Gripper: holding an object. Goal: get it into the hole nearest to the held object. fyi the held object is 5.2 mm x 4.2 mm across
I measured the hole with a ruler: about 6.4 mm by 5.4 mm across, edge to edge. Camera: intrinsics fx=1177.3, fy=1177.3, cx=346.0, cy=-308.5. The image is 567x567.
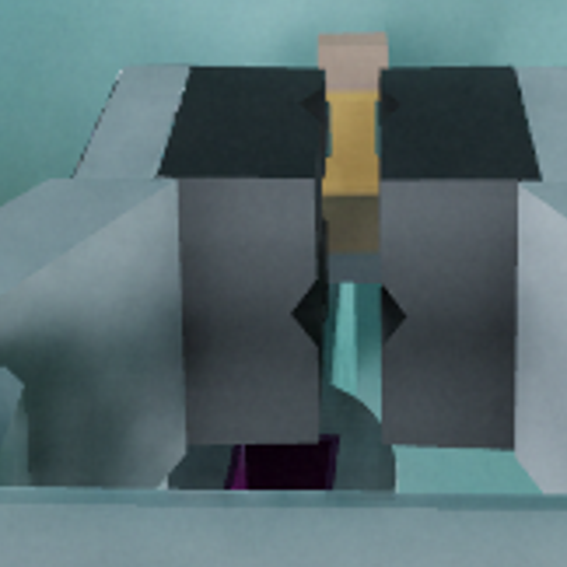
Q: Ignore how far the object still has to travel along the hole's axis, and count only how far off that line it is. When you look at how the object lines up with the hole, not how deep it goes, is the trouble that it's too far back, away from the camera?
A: Yes
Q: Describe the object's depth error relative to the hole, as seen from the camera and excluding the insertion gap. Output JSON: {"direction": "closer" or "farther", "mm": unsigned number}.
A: {"direction": "farther", "mm": 6.4}
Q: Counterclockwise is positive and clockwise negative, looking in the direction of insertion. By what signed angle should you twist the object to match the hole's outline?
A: -6°
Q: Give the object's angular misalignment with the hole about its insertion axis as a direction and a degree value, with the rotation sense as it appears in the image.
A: anticlockwise 6 deg
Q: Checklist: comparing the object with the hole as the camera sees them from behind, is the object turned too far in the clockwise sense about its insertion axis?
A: No
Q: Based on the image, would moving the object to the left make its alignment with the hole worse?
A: No
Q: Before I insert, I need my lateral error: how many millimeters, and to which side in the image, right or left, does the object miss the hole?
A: 5.6 mm, right
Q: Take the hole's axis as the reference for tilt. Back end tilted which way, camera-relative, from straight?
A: Away from the camera.
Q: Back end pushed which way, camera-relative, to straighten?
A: Toward the camera.
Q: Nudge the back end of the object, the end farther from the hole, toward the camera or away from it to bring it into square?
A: Toward the camera
